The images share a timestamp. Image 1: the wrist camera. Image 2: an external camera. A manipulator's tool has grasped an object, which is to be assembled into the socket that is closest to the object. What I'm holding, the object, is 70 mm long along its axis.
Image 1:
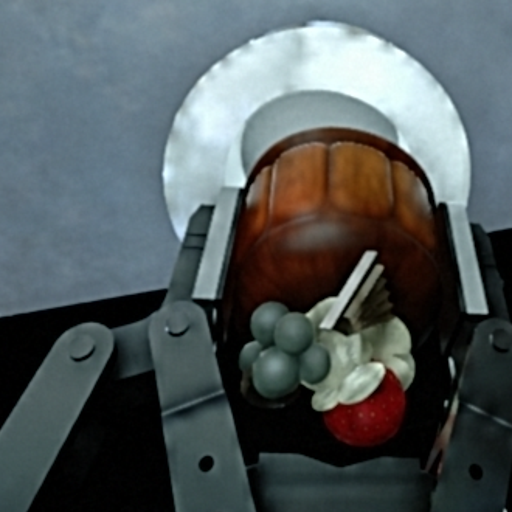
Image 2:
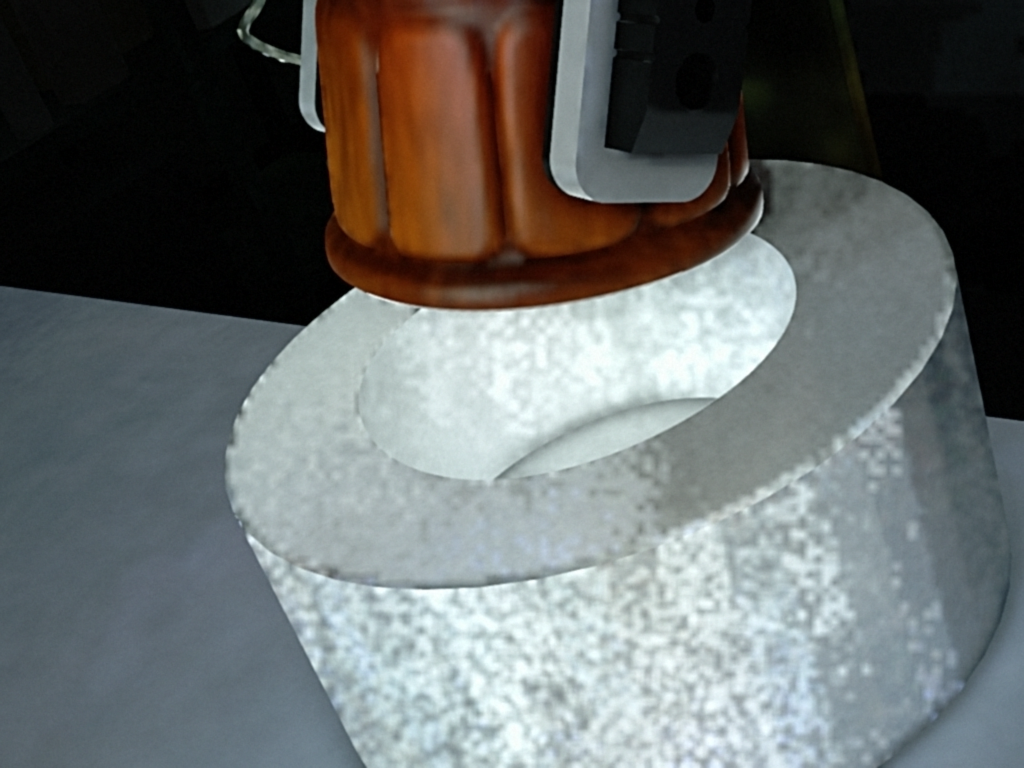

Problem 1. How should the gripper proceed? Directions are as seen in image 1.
Tilt the object's tail end 3° right and 12° to the near side, pivoting on its leading end. Move the object 6 mm left and 6 mm to the near side. Then slide it straight in.
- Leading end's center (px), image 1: x=338, y=211
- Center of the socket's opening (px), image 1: x=319, y=181
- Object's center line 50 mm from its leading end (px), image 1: x=333, y=329
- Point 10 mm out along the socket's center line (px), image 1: x=319, y=191
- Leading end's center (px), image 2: x=544, y=230
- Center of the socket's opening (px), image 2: x=571, y=335
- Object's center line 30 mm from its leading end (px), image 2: x=518, y=22
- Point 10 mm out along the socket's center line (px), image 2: x=550, y=276
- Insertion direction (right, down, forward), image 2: [0.31, 0.82, 0.48]
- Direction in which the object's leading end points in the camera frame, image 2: [0.12, 0.90, 0.42]
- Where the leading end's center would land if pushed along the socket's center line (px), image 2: x=571, y=307
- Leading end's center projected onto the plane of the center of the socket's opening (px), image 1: x=337, y=196
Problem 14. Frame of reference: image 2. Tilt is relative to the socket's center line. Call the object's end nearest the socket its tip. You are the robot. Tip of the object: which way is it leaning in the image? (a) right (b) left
b
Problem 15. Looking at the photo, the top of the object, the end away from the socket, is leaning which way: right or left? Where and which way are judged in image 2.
right
